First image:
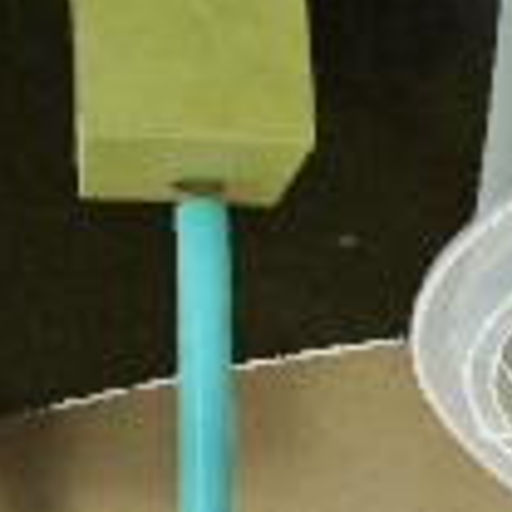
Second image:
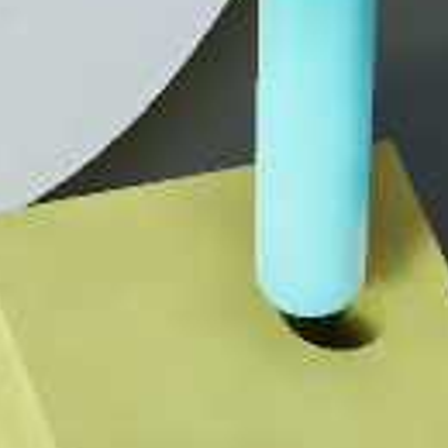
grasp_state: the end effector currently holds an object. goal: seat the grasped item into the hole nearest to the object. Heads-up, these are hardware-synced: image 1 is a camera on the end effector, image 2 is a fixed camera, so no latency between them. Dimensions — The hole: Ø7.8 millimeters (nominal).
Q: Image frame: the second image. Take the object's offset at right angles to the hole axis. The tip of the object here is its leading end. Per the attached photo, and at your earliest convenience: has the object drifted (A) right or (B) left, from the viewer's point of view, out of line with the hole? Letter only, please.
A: B
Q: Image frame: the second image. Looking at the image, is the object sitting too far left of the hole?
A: Yes
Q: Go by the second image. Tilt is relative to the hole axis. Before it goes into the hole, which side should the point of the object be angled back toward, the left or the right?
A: It should be angled back toward the left.
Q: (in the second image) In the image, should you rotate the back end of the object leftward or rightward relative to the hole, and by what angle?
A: Rightward, 7.0°
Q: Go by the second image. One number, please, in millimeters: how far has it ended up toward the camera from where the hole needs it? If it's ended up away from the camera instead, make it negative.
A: +1.4 mm
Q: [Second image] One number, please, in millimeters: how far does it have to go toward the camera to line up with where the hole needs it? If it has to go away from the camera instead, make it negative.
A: -1.4 mm
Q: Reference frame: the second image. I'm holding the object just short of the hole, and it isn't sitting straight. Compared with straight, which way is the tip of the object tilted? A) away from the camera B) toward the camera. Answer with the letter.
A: A
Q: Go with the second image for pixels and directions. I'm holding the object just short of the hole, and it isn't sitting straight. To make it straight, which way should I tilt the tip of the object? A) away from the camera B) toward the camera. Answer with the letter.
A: B
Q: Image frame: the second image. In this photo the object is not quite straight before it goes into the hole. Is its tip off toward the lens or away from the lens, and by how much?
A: Away from the lens, 5.6°
